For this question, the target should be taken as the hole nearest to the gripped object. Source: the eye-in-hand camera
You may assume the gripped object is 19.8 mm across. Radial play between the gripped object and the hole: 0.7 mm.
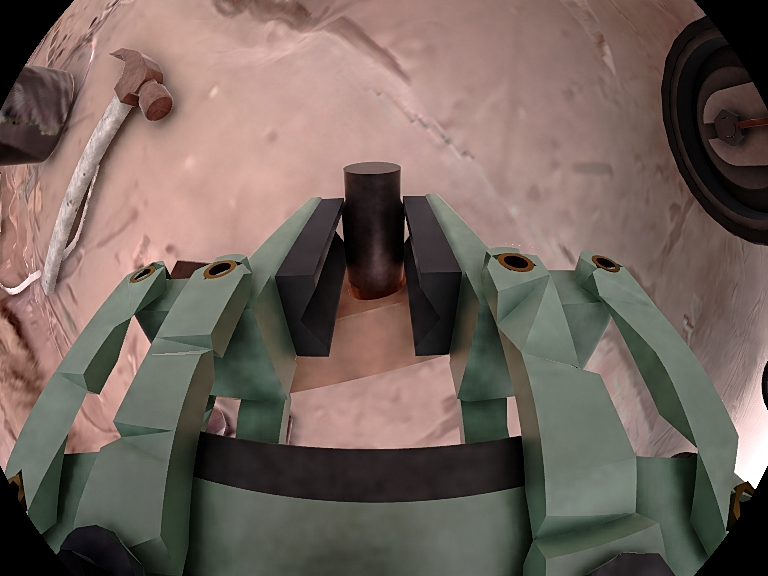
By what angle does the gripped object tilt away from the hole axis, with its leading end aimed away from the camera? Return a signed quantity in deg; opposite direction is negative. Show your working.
If it were straight, the gripped object would be seen about 66° from end-on
It's seen about 56° from end-on
Its back end leans 66 - 56 = 10° closer to the camera, so its leading end points farther from the camera
=> 10
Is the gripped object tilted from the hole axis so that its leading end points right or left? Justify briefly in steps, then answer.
Leading end at (375, 274)
30 mm back along its center line: (372, 192)
If it were straight, that would be at (355, 191)
The difference has a component of 16.4 px right
At about 3.21 px/mm, that's 16.4 / 3.21 = 5.1 mm
Its back end leans asin(5.1 / 30) = 10° that way, so its leading end points left
=> Left
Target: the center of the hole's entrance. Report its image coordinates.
(377, 284)
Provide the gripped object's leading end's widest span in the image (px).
56 px
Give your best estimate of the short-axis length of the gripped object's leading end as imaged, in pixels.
31 px
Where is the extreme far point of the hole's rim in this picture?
(374, 272)
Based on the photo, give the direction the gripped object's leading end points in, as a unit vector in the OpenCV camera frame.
[0.01, 0.81, 0.59]
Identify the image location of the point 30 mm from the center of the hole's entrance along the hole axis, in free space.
(357, 202)
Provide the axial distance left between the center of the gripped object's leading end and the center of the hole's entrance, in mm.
3.7 mm
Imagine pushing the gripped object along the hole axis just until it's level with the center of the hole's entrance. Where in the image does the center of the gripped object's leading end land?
(377, 283)
